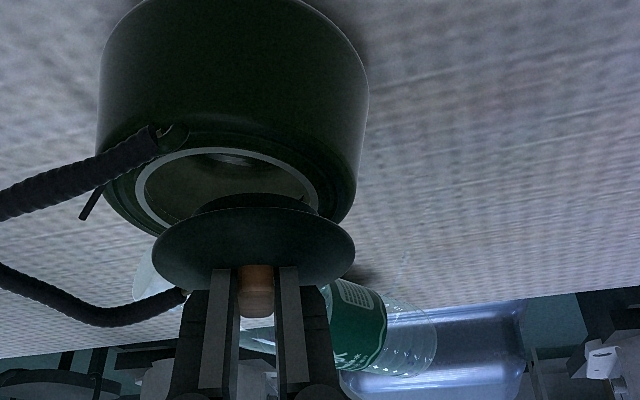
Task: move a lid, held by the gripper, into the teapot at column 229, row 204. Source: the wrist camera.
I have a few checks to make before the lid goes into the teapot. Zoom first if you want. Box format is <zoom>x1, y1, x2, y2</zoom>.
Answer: <zoom>90, 40, 450, 400</zoom>
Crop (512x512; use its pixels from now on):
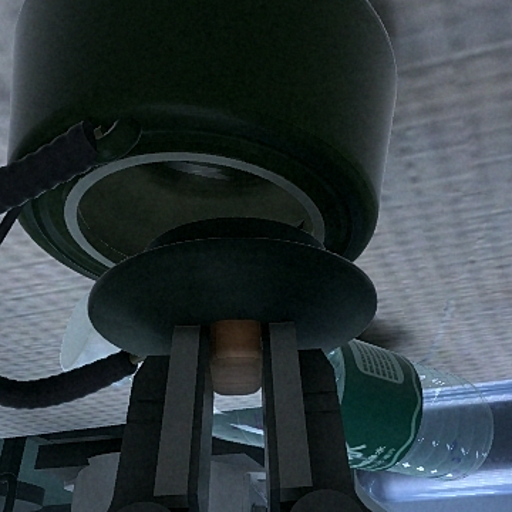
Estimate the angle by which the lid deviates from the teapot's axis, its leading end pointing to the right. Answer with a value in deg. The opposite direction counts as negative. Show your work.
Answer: Leading end at (236, 265)
20 mm back along its center line: (236, 349)
If it were straight, that would be at (230, 348)
The difference has a component of 6.1 px to the right
At about 4.79 px/mm, that's 6.1 / 4.79 = 1.3 mm
Its rear end leans asin(1.3 / 20) = 4° that way, so its leading end points to the left
Answer: -4
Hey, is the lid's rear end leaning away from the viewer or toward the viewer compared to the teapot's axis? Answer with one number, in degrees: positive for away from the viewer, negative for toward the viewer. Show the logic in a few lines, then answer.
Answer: If it were straight, the lid would be seen about 61° from end-on
It's seen about 62° from end-on
Its rear end leans 62 - 61 = 1° away from the viewer, so its leading end points toward the viewer
Answer: 1
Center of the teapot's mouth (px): (198, 233)
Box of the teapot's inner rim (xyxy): [76, 161, 313, 287]
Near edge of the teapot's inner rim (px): (201, 162)
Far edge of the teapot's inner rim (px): (196, 287)
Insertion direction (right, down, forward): [-0.01, -0.84, 0.54]
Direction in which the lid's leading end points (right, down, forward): [-0.07, -0.85, 0.52]
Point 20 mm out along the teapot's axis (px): (189, 311)
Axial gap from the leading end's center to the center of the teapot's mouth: 8.5 mm
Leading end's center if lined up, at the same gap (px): (194, 265)
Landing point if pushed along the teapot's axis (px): (238, 233)
